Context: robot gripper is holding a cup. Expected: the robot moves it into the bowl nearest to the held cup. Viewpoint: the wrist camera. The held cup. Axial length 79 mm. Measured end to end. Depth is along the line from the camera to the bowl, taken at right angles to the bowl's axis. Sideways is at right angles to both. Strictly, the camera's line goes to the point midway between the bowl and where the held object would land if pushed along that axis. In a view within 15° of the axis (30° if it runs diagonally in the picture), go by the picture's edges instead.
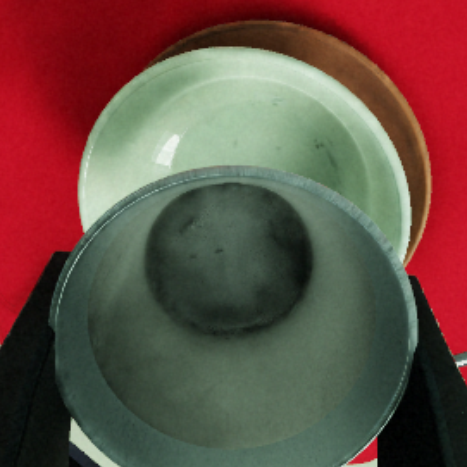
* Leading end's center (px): (228, 260)
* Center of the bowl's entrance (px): (233, 226)
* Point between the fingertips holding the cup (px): (235, 288)
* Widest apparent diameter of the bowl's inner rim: 323 px
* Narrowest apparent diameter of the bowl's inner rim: 289 px
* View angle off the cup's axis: 15 degrees
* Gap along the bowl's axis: 11.0 mm

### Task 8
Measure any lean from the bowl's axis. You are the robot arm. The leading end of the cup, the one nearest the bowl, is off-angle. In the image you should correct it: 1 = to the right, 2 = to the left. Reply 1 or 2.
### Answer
1

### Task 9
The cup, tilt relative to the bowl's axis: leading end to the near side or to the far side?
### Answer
Far side

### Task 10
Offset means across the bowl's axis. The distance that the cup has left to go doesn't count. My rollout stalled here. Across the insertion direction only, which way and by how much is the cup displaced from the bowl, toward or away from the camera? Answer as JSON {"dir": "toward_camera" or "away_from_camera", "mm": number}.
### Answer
{"dir": "away_from_camera", "mm": 7.2}

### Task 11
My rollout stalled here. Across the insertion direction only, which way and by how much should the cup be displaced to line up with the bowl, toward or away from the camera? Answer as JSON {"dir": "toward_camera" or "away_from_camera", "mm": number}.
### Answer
{"dir": "toward_camera", "mm": 7.2}

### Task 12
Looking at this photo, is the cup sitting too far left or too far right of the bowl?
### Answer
It's sitting too far right.
